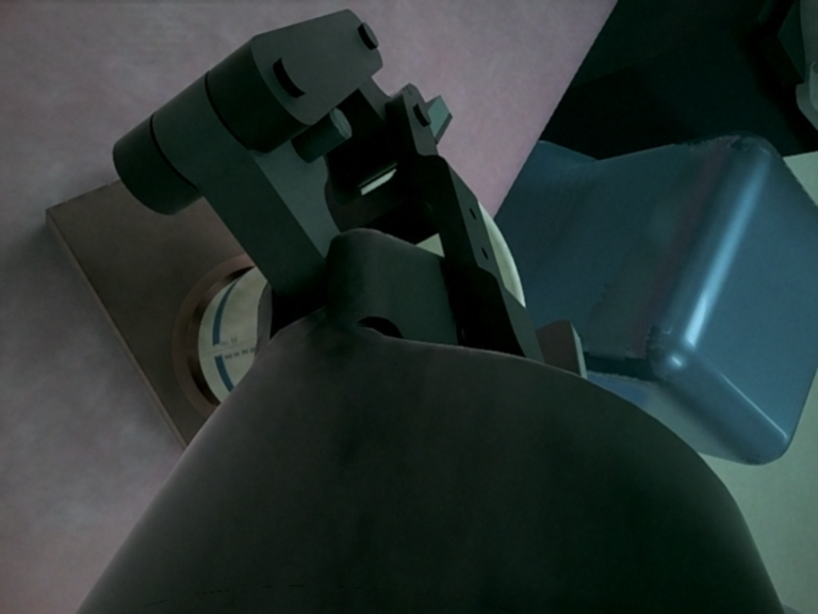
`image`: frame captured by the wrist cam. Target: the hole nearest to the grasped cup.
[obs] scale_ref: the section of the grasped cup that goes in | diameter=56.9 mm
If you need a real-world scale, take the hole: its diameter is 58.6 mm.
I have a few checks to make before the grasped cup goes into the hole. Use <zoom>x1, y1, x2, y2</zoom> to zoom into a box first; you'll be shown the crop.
<zoom>100, 160, 410, 470</zoom>
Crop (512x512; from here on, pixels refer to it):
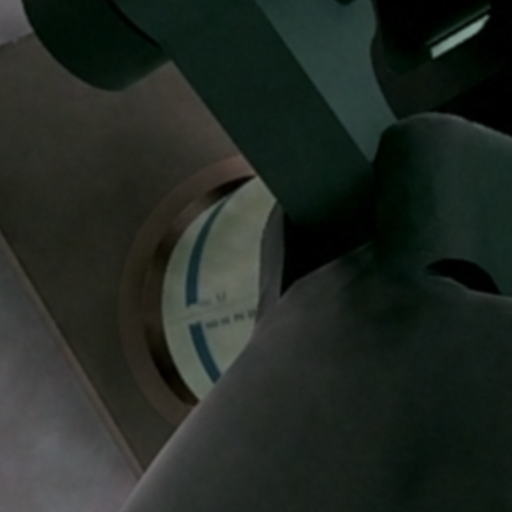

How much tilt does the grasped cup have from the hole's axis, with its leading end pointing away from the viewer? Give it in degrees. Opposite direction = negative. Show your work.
Leading end at (275, 311)
10 mm back along its center line: (303, 304)
If it were straight, that would be at (291, 315)
The difference has a component of 9.3 px away from the viewer
At about 4.69 px/mm, that's 9.3 / 4.69 = 2.0 mm
Its back end leans asin(2.0 / 10) = 12° that way, so its leading end points toward the viewer
So: -12

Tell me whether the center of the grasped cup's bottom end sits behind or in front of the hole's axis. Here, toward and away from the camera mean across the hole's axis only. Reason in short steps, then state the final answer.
Leading end at (275, 311), hole at (278, 303)
Gap along the axis ≈ 11.0 mm
Pushed straight in, it lands at (260, 306)
Its miss has a component of 16.2 px toward the viewer
Scale that way ≈ 4.38 px/mm
Offset = 16.2 / 4.38 = 3.7 mm
So: in front

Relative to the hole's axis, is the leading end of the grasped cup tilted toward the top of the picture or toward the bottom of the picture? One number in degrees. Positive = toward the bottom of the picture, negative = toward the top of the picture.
17

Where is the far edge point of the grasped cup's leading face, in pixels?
(371, 344)

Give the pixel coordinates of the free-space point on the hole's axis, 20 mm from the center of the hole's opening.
(308, 311)

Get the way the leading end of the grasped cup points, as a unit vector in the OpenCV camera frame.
[-0.71, 0.19, 0.68]

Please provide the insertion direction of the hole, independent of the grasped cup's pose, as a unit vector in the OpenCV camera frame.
[-0.50, -0.03, 0.86]

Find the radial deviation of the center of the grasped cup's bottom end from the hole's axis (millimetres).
4.1
